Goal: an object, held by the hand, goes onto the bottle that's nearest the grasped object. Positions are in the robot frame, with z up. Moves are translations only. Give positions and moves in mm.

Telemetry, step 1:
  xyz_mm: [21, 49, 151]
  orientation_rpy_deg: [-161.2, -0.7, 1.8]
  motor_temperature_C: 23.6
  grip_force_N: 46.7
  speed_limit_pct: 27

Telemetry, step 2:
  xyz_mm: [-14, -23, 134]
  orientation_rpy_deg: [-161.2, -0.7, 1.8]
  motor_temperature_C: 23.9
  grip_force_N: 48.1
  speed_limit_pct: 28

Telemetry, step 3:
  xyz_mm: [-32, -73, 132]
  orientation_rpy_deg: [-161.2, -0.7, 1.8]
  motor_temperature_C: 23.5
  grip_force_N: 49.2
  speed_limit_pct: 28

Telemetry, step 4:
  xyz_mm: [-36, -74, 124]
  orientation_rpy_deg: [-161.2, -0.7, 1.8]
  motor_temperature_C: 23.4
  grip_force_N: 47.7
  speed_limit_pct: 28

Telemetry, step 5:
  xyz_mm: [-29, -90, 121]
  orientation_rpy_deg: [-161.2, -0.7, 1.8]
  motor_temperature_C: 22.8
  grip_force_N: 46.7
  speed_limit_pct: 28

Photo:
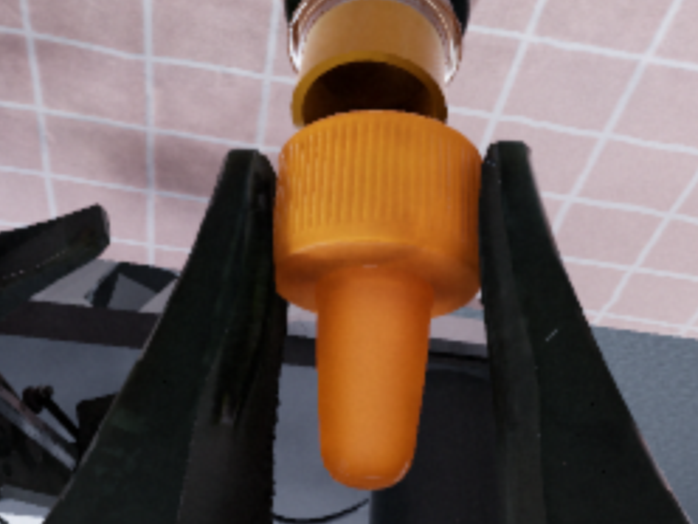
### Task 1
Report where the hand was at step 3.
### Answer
[-32, -73, 132]
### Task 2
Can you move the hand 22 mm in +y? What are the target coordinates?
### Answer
[-29, -68, 121]
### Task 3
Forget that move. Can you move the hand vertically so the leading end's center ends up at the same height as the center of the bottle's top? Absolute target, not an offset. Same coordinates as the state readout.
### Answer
[-29, -90, 110]
